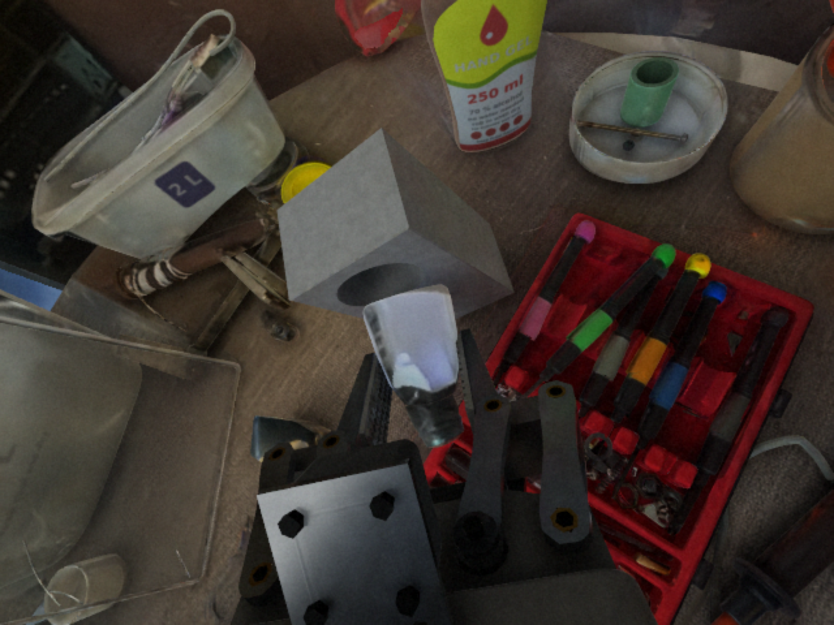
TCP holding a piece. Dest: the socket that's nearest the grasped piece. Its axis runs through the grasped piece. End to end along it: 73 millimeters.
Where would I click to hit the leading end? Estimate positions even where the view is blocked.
(403, 295)
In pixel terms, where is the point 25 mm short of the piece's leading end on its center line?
(417, 345)
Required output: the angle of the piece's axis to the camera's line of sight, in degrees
86
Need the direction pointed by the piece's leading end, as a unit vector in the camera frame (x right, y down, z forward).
[-0.27, -0.96, 0.02]
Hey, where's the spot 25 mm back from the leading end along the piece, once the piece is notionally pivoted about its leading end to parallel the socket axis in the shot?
(415, 344)
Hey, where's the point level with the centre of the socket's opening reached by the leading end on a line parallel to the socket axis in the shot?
(400, 281)
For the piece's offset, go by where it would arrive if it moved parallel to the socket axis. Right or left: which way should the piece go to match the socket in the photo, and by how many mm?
Left, 9.6 mm
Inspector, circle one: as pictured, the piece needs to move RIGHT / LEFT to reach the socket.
Left
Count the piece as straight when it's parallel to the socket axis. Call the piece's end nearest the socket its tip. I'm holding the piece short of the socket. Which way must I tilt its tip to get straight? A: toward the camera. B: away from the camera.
B
